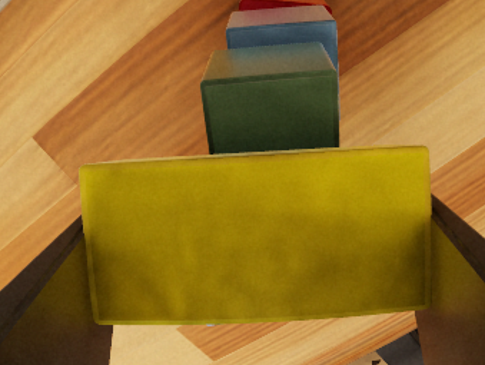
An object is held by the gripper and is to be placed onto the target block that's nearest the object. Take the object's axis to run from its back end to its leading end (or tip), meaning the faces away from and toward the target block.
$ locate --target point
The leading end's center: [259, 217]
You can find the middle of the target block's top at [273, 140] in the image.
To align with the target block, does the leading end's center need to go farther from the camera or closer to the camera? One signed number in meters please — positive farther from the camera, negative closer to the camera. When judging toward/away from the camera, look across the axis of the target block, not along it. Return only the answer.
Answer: -0.0153

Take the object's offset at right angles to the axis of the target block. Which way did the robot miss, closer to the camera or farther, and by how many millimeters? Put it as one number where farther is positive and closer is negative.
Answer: +15.3 mm
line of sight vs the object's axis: 8.4°
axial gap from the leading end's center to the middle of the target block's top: 0.0069 m

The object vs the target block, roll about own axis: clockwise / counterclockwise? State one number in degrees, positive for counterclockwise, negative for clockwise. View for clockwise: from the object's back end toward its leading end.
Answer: -1.7
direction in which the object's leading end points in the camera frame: [0.03, -0.02, 1.00]
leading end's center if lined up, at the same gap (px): [274, 153]
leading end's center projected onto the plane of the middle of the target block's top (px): [259, 201]
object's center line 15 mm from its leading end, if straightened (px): [259, 258]

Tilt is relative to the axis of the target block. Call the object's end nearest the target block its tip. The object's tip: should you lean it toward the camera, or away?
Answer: toward

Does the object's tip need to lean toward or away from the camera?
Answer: It needs to lean toward the camera.
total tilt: 23.6°
